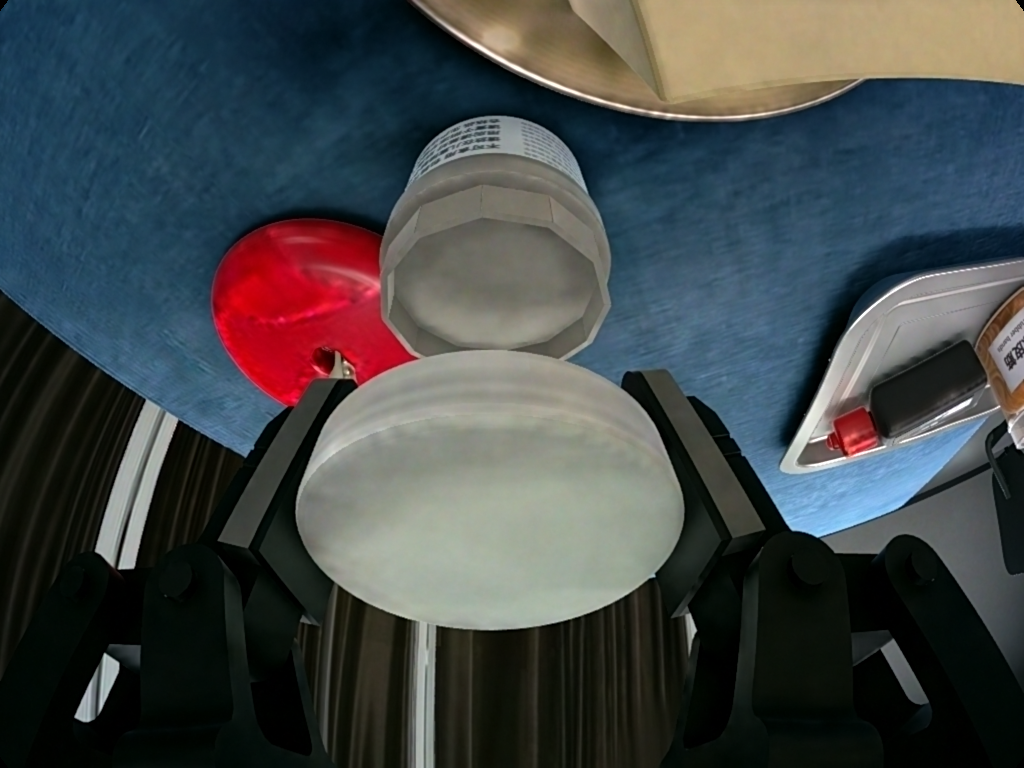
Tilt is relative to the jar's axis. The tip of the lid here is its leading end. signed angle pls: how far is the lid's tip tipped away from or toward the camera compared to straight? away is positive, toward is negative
+18°
